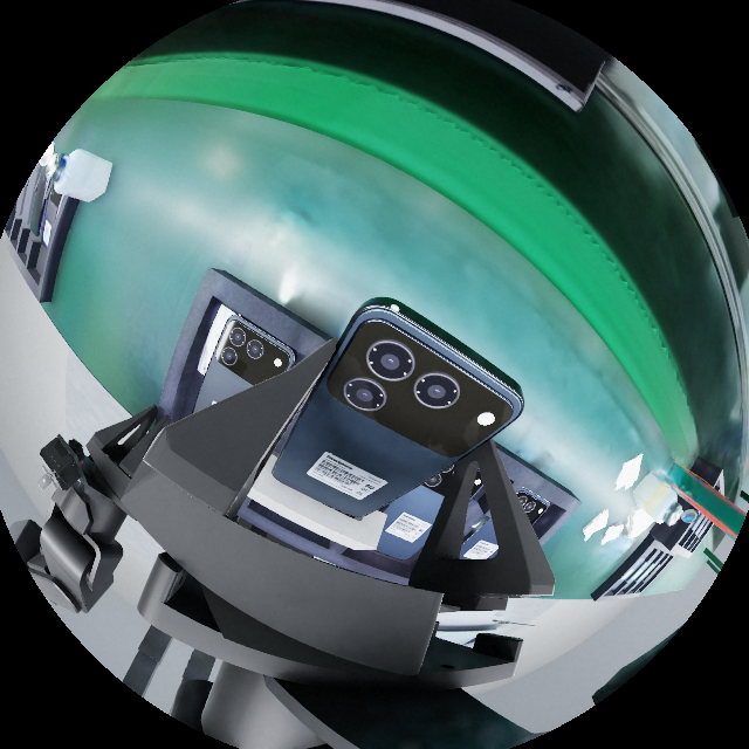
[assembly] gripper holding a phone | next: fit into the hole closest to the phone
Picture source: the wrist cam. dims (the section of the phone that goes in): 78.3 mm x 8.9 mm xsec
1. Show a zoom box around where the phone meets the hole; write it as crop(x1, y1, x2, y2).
crop(170, 220, 530, 580)
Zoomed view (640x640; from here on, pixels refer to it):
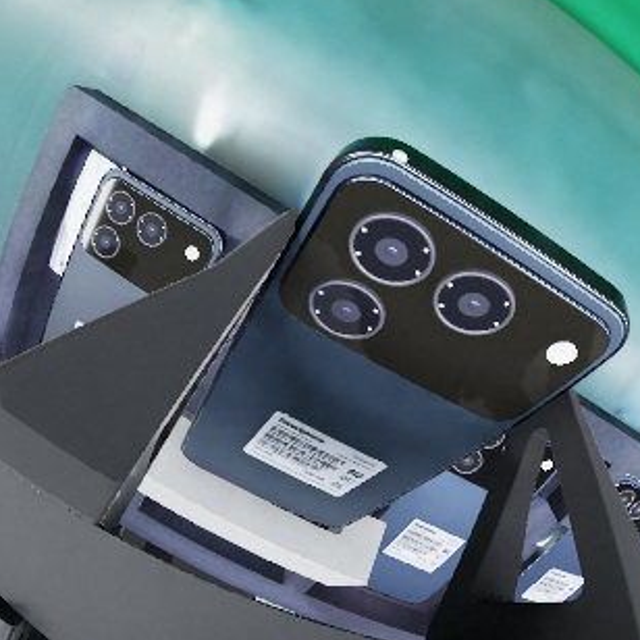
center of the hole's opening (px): [266, 487]
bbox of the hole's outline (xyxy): [178, 430, 349, 536]
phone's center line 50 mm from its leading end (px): [304, 450]
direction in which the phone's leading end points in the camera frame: [-0.46, 0.63, 0.62]
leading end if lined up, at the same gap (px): [268, 485]
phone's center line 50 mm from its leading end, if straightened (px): [302, 465]
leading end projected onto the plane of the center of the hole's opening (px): [259, 491]
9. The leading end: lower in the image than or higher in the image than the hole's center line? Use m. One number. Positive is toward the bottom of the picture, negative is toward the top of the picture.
0.0023
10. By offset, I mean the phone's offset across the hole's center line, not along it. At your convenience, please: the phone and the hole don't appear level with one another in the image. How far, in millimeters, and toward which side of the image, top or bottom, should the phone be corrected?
Toward the top, 2.3 mm
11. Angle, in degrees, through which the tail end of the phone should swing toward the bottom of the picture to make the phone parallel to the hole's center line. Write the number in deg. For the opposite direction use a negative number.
7
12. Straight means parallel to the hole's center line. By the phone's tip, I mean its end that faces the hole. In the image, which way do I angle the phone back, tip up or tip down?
Tip up
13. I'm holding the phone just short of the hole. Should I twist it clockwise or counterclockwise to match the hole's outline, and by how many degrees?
Clockwise, 2 degrees.
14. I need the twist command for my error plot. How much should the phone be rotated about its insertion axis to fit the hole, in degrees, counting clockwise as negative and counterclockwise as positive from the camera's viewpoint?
-2°
